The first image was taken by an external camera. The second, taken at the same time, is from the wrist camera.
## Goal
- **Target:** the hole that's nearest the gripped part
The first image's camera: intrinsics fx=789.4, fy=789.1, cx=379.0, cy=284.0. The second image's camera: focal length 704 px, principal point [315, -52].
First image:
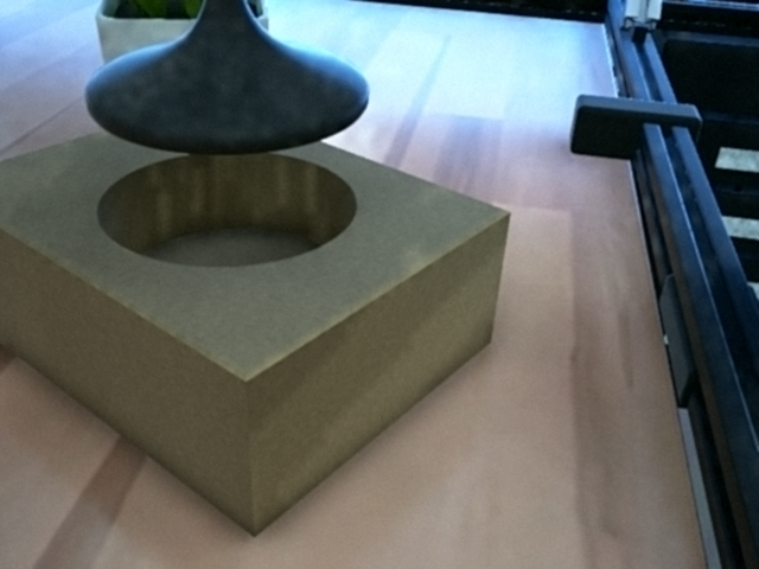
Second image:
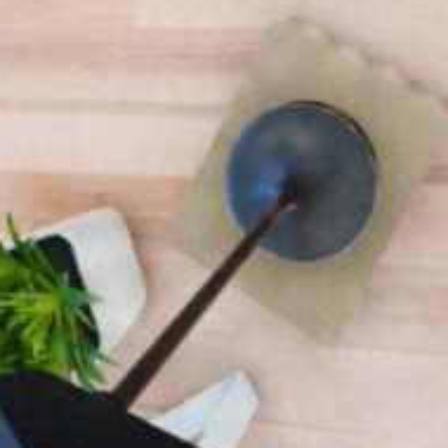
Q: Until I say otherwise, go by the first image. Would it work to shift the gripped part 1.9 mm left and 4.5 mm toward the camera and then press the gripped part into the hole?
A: No. That move goes the wrong way. Shift the gripped part 1.9 mm left and 4.5 mm away from the camera. Then guide it straight in.
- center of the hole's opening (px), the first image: [230, 201]
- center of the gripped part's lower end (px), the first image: [231, 99]
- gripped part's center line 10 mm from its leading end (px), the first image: [229, 60]
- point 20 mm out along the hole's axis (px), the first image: [226, 132]
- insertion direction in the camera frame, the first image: [-0.05, 0.84, 0.54]
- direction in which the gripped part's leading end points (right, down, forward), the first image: [-0.04, 0.83, 0.55]
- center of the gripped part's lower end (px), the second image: [300, 180]
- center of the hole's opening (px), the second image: [307, 172]
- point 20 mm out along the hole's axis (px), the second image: [298, 182]
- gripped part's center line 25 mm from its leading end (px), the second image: [288, 195]
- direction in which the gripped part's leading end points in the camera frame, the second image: [0.18, 0.07, 0.98]
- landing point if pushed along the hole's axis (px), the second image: [314, 165]
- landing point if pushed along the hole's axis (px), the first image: [237, 208]
